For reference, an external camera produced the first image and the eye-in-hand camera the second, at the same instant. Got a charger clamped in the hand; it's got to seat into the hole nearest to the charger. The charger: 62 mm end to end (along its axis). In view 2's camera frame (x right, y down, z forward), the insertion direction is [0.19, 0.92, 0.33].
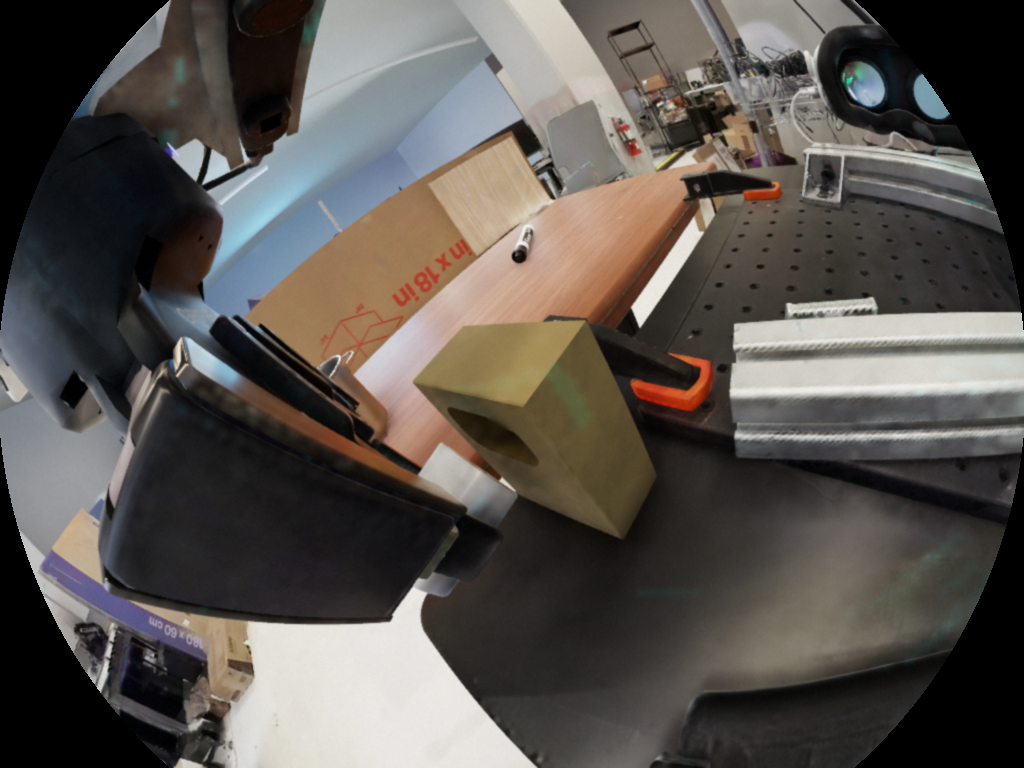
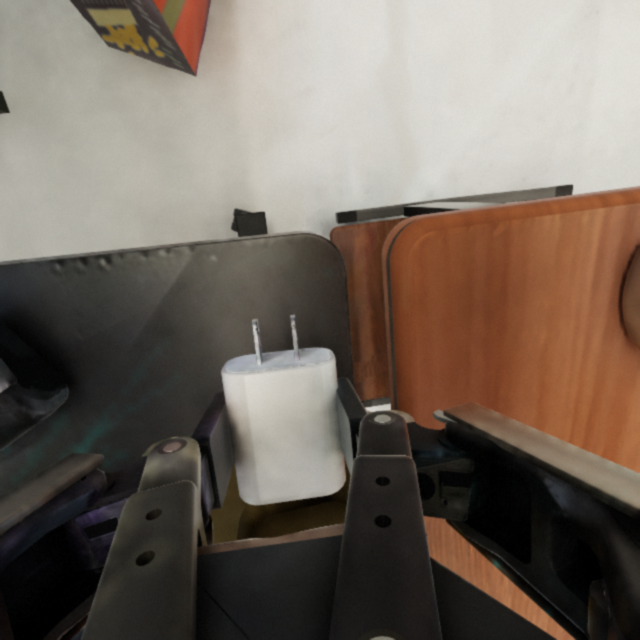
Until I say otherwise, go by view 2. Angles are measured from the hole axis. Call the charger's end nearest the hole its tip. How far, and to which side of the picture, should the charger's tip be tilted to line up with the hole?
8.2° to the right

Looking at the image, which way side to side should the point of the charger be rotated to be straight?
Right

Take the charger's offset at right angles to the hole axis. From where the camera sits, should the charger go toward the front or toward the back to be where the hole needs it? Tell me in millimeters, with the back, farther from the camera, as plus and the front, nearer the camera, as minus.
-5.2 mm

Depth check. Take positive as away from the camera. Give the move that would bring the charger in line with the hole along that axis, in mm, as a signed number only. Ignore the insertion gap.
-5.2

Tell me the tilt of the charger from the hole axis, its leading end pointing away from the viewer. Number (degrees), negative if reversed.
-7.5

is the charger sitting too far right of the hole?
yes

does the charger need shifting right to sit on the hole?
no
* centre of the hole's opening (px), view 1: (490, 436)
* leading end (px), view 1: (478, 467)
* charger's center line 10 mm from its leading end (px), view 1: (463, 488)
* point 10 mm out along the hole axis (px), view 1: (474, 457)
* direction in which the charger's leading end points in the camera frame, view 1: [0.55, -0.80, 0.23]
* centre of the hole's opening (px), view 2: (295, 516)
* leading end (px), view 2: (293, 480)
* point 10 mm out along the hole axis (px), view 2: (289, 496)
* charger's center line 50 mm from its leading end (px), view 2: (277, 350)
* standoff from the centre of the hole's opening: 11.3 mm
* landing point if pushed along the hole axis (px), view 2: (299, 503)
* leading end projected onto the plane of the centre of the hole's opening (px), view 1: (495, 444)

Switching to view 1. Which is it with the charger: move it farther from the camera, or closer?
Move it closer to the camera, 5.0 mm.

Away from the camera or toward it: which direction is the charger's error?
Away from the camera.
